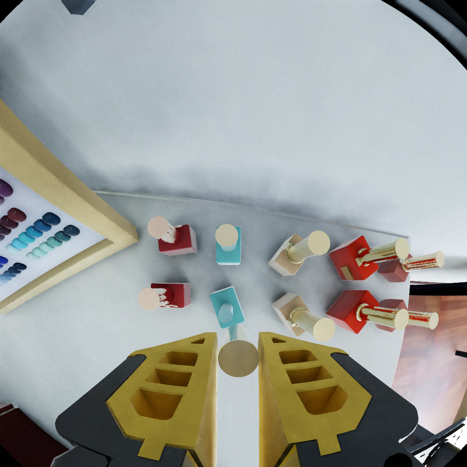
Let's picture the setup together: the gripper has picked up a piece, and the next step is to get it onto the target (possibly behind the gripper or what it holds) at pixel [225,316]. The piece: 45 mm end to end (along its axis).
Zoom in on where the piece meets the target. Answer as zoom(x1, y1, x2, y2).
zoom(190, 280, 290, 380)
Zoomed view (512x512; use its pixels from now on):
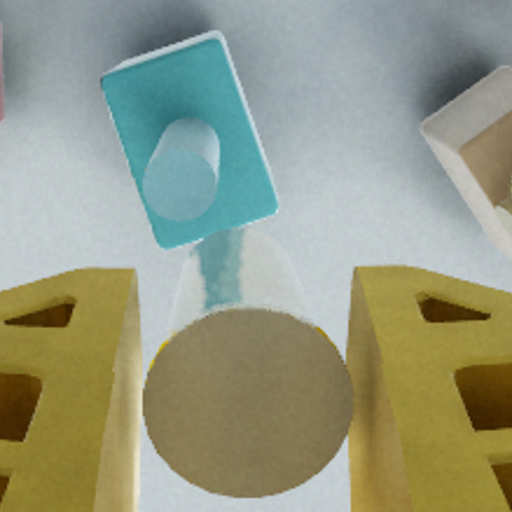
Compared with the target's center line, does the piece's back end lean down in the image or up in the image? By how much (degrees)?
up, 3°
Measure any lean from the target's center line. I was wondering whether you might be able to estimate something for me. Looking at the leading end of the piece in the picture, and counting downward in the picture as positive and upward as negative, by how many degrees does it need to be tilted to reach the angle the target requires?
-3°
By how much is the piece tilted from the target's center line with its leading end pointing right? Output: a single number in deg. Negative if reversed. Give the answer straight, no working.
0
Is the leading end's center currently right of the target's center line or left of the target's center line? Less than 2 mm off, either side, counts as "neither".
right
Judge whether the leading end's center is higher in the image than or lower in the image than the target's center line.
lower
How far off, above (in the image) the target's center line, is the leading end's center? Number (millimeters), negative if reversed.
-8
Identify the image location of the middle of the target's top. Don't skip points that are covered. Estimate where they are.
(180, 185)
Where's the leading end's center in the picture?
(237, 282)
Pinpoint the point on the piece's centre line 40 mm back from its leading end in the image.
(246, 386)
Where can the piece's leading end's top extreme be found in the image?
(237, 227)
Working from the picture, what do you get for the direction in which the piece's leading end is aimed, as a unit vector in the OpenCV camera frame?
[0.00, 0.26, 0.96]
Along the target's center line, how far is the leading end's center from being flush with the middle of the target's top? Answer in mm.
Unclear from nearly end-on: roughly 16 to 31 mm. A look from the side would help.
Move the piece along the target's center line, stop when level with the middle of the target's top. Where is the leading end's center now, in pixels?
(235, 245)
